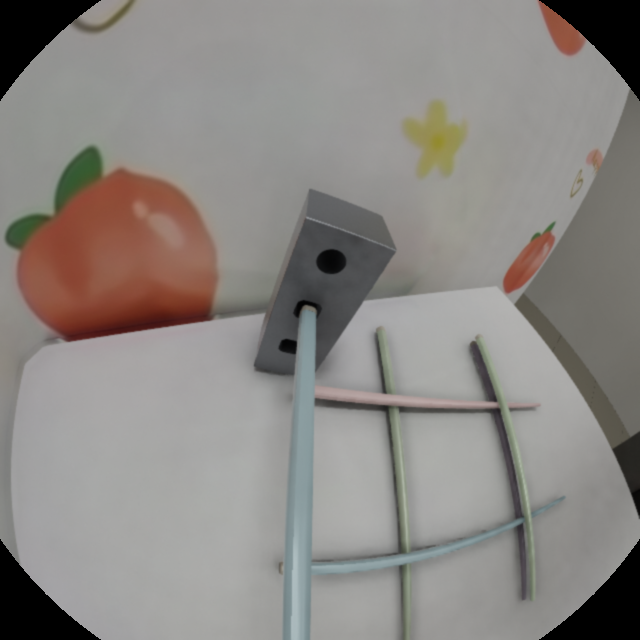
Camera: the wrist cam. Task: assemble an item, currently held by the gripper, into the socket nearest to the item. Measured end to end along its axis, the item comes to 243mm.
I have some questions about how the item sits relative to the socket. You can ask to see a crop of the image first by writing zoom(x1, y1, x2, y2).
zoom(260, 260, 370, 370)
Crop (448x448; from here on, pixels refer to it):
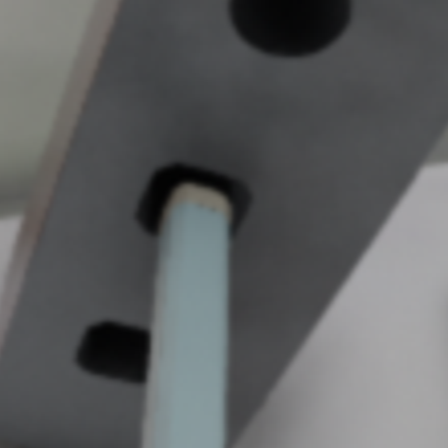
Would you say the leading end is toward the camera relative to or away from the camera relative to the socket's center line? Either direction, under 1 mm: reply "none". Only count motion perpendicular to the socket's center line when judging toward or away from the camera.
toward
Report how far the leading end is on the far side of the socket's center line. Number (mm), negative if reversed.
-4.8
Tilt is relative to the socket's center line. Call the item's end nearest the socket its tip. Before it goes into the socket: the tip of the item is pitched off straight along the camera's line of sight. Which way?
Away from the lens
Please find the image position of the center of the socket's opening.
[193, 207]
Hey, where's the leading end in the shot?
[196, 207]
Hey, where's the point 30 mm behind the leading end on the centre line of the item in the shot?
[185, 391]
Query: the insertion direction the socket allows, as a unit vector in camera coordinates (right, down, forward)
[0.01, -0.73, 0.69]
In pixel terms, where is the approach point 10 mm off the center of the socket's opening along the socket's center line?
[189, 269]
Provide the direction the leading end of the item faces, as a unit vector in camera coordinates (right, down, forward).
[0.00, -0.60, 0.80]
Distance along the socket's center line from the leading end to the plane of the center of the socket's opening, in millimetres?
4.8 mm
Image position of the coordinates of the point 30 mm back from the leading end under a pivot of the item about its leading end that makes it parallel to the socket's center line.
[183, 426]
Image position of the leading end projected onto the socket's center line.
[191, 236]
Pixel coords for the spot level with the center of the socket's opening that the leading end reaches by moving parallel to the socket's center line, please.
[197, 178]
